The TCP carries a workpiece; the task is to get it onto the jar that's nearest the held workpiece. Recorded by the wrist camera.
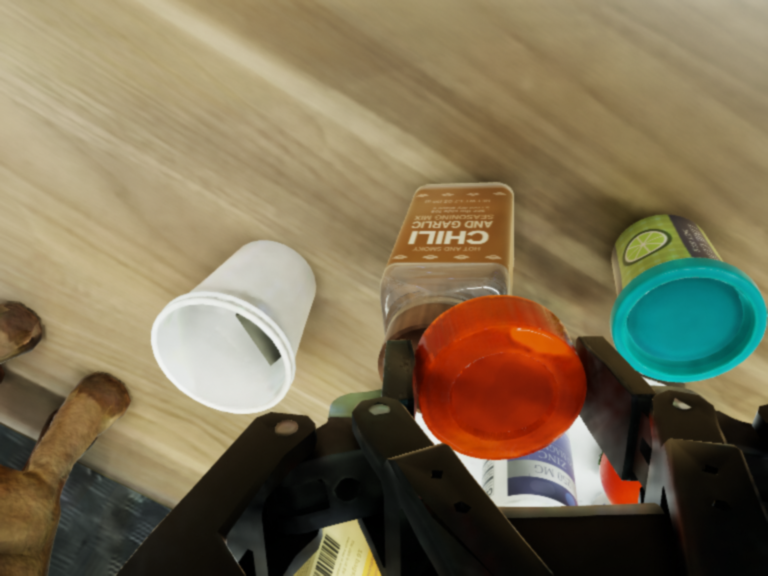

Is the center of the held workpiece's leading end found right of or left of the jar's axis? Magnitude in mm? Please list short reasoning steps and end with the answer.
Leading end at (492, 364), jar at (436, 372)
Gap along the axis ≈ 8.5 mm
Pushed straight on, it lands at (493, 345)
Its miss has a component of 53.2 px right
Scale that way ≈ 3.39 px/mm
Offset = 53.2 / 3.39 = 15.7 mm
Final answer: 15.7 mm right

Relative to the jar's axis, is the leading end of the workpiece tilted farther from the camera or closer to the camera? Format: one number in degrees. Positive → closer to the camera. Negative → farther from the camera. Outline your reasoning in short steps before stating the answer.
Leading end at (492, 364)
10 mm back along its center line: (499, 385)
If it were straight, that would be at (490, 388)
The difference has a component of 2.9 px closer to the camera
At about 2.89 px/mm, that's 2.9 / 2.89 = 1.0 mm
Its tail end leans asin(1.0 / 10) = 6° that way, so its leading end points farther from the camera
Final answer: -6

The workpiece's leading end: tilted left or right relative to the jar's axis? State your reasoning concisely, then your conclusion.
Leading end at (492, 364)
10 mm back along its center line: (499, 385)
If it were straight, that would be at (490, 388)
The difference has a component of 7.9 px right
At about 3.86 px/mm, that's 7.9 / 3.86 = 2.0 mm
Its tail end leans asin(2.0 / 10) = 12° that way, so its leading end points left
Final answer: left

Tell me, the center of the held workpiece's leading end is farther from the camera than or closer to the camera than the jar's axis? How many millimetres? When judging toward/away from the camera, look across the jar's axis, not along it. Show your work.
Leading end at (492, 364), jar at (436, 372)
Gap along the axis ≈ 8.5 mm
Pushed straight on, it lands at (493, 345)
Its miss has a component of 35.2 px closer to the camera
Scale that way ≈ 2.62 px/mm
Offset = 35.2 / 2.62 = 13.4 mm
Final answer: 13.4 mm closer
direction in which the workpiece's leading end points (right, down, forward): [-0.01, -0.45, 0.89]
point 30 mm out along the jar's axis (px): (422, 445)
